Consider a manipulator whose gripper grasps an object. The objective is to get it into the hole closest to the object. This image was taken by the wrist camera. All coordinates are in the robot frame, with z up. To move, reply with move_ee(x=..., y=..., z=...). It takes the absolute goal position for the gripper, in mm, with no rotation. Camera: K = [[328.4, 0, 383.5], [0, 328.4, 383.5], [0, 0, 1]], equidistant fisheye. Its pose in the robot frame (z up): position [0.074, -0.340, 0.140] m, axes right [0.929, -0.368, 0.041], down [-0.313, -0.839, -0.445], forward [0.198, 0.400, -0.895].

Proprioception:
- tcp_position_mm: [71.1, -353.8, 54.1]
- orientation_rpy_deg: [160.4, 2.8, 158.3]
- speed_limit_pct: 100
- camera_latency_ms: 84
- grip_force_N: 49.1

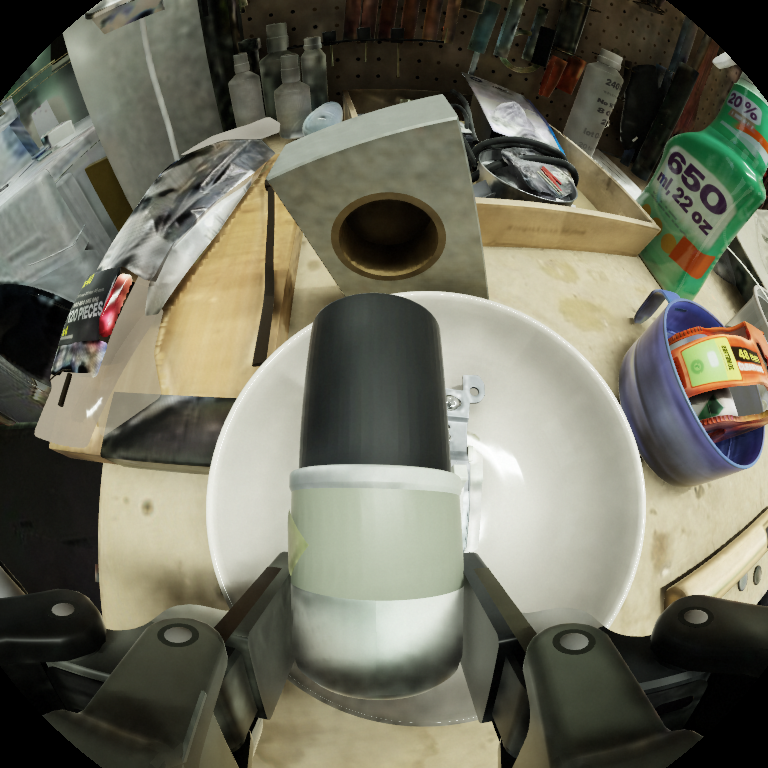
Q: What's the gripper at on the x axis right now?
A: 71.1 mm
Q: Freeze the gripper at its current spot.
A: move_ee(x=71.1, y=-353.8, z=54.1)
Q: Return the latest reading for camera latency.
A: 84 ms
